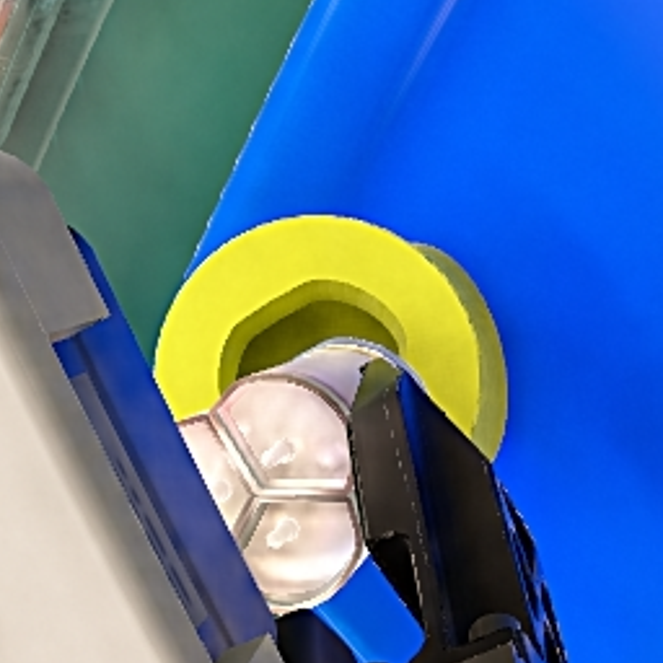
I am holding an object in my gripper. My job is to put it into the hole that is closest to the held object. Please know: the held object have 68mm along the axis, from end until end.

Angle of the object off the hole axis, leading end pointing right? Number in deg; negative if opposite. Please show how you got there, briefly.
Leading end at (340, 438)
50 mm back along its center line: (278, 479)
If it were straight, that would be at (337, 438)
The difference has a component of 58.7 px left
At about 6.61 px/mm, that's 58.7 / 6.61 = 8.9 mm
Its tail end leans asin(8.9 / 50) = 10° that way, so its leading end points right
Answer: 10
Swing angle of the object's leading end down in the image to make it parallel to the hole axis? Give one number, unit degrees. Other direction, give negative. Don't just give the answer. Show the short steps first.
Leading end at (340, 438)
50 mm back along its center line: (278, 479)
If it were straight, that would be at (337, 438)
The difference has a component of 41.0 px down in the image
At about 6.62 px/mm, that's 41.0 / 6.62 = 6.2 mm
Its tail end leans asin(6.2 / 50) = 7° that way, so its leading end points up in the image
Answer: 7
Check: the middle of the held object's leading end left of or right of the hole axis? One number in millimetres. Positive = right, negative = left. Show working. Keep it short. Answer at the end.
Leading end at (340, 438), hole at (317, 377)
Gap along the axis ≈ 8.5 mm
Pushed straight in, it lands at (341, 438)
Its miss has a component of 23.7 px right
Scale that way ≈ 5.05 px/mm
Offset = 23.7 / 5.05 = 4.7 mm
Answer: 4.7
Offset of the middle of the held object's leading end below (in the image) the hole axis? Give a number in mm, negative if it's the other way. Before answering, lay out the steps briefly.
Leading end at (340, 438), hole at (317, 377)
Gap along the axis ≈ 8.5 mm
Pushed straight in, it lands at (341, 438)
Its miss has a component of 60.3 px down in the image
Scale that way ≈ 5.05 px/mm
Offset = 60.3 / 5.05 = 11.9 mm
Answer: 11.9
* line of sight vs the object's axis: 13°
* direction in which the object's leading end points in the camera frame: [0.16, -0.15, 0.98]
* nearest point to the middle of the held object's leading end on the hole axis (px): (316, 375)
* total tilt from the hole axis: 12°
